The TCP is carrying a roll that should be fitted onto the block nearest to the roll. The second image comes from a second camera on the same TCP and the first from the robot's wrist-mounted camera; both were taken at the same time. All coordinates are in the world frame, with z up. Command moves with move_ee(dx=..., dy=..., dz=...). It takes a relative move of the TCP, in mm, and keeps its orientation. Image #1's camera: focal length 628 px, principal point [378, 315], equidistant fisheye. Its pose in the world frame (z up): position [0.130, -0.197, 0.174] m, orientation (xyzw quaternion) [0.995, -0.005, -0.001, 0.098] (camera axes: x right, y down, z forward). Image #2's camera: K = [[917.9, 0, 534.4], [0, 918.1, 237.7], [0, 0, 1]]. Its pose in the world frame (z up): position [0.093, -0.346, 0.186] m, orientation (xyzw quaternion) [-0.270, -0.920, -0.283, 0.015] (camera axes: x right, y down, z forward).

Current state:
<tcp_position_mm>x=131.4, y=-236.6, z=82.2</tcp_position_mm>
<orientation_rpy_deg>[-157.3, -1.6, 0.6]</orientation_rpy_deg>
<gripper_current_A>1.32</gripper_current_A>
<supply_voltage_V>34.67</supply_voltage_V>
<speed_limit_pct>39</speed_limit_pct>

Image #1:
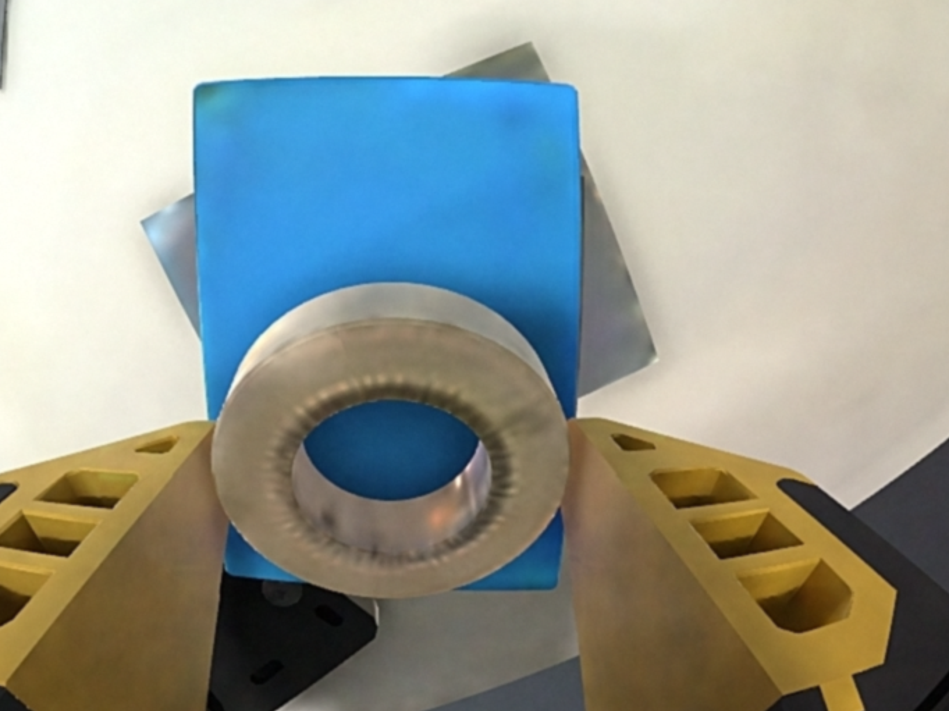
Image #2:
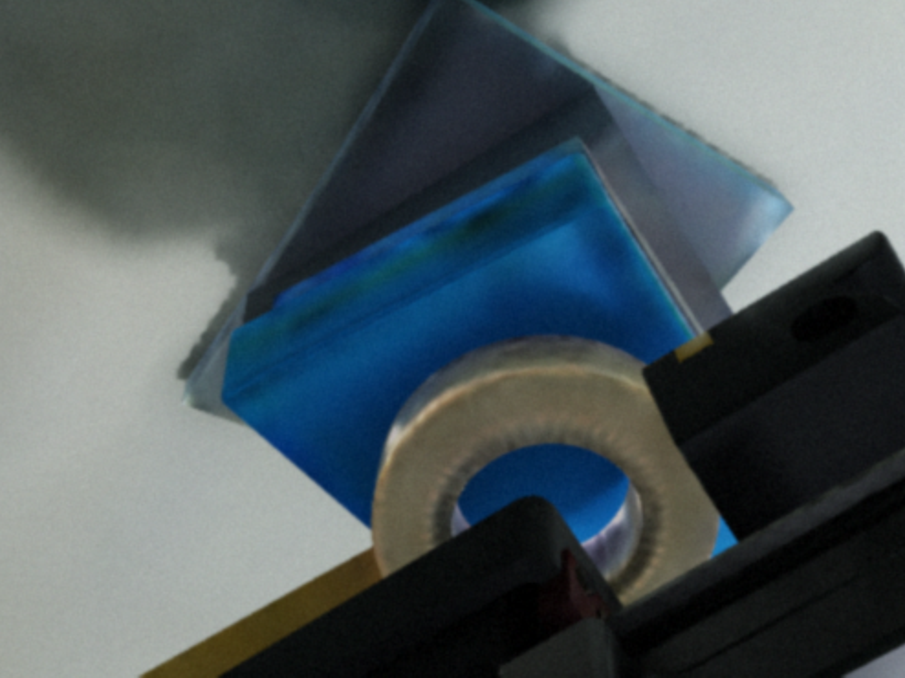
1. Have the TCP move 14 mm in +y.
move_ee(dx=0.0, dy=14.0, dz=0.0)
